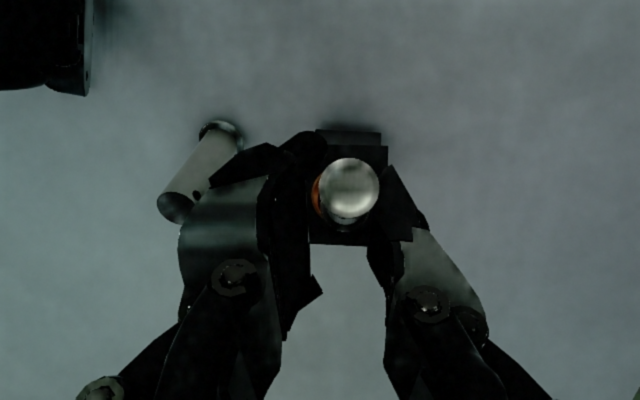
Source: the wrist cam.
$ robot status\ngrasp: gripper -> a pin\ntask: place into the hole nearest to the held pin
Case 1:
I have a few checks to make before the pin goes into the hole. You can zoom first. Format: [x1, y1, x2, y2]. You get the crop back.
[260, 130, 410, 280]
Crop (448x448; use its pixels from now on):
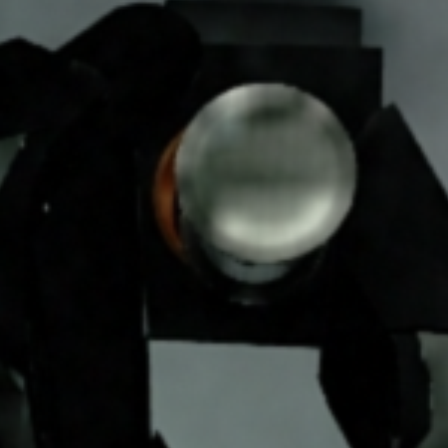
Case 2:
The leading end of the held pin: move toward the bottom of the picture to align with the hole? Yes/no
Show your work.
Leading end at (254, 229), hole at (241, 194)
Gap along the axis ≈ 3.8 mm
Pushed straight in, it lands at (254, 231)
Its miss has a component of 36.9 px toward the bottom of the picture
Scale that way ≈ 7.63 px/mm
Offset = 36.9 / 7.63 = 4.8 mm
Answer: No
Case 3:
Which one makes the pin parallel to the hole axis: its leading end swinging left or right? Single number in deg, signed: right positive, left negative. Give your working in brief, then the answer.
Leading end at (254, 229)
50 mm back along its center line: (262, 189)
If it were straight, that would be at (252, 188)
The difference has a component of 10.0 px right
At about 11.66 px/mm, that's 10.0 / 11.66 = 0.9 mm
Its tail end leans asin(0.9 / 50) = 1° that way, so its leading end points left
Answer: 1
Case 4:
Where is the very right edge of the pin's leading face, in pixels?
(329, 229)
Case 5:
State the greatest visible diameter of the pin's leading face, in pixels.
149 px
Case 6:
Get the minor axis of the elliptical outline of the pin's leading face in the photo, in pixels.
148 px
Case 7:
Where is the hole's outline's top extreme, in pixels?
(241, 113)
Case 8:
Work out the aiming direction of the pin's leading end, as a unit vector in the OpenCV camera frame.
[0.05, 0.09, 1.00]
